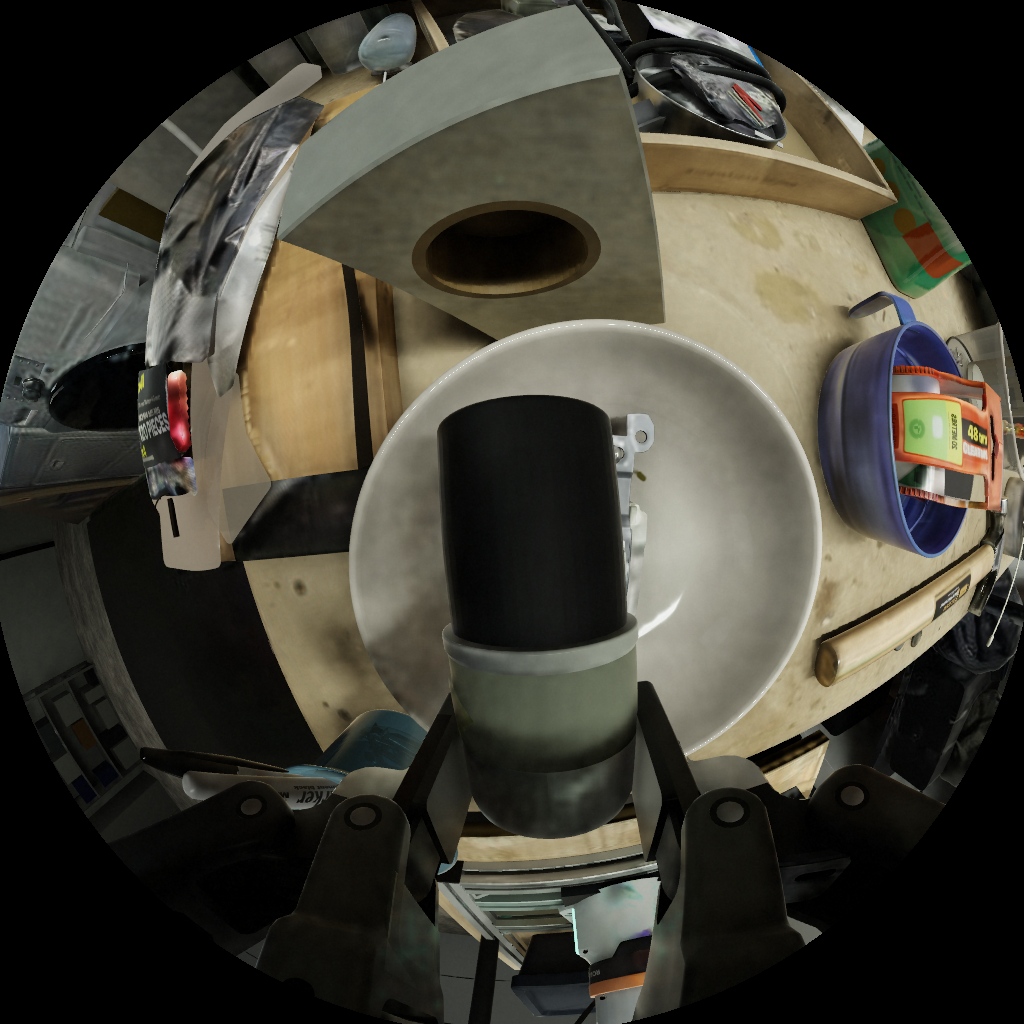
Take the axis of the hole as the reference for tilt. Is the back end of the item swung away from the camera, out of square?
No
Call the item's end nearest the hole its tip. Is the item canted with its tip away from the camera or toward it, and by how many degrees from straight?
Tip away from the camera, 10.1°
